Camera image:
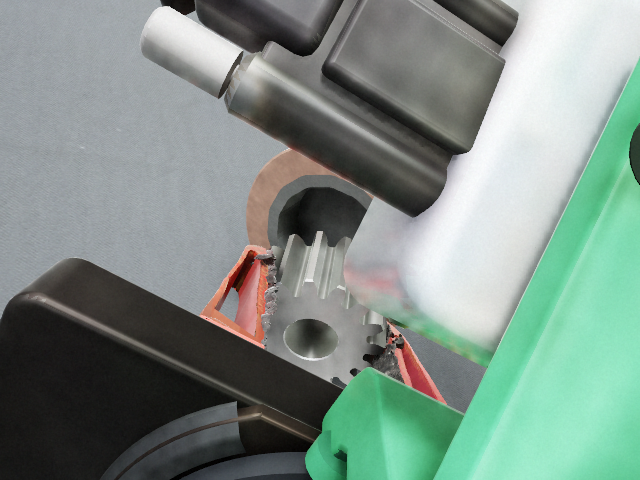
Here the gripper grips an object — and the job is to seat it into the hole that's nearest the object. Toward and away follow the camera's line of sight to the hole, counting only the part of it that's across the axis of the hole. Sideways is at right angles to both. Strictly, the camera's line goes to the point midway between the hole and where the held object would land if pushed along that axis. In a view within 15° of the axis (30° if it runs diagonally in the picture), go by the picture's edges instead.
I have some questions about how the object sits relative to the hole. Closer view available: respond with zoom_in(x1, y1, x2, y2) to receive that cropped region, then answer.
zoom_in(250, 120, 530, 400)
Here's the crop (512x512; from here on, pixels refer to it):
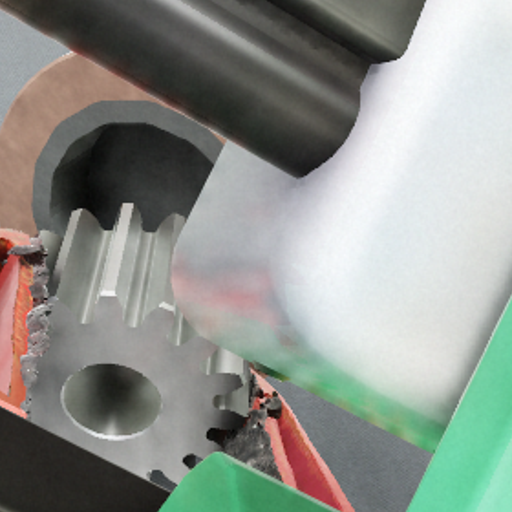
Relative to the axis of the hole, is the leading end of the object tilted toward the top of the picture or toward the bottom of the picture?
Up
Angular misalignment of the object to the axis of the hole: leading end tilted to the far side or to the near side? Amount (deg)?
11 degrees to the far side
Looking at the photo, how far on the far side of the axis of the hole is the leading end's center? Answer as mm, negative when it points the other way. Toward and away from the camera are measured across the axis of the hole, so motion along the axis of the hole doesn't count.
-2.5
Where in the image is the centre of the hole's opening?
(145, 231)
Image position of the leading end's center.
(130, 303)
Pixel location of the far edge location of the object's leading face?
(63, 371)
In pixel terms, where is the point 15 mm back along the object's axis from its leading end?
(119, 359)
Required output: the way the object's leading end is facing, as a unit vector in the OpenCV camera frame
[0.12, -0.53, 0.84]
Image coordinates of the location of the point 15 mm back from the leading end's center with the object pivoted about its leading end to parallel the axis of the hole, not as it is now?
(85, 345)
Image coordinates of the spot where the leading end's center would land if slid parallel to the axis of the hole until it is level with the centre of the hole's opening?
(181, 255)
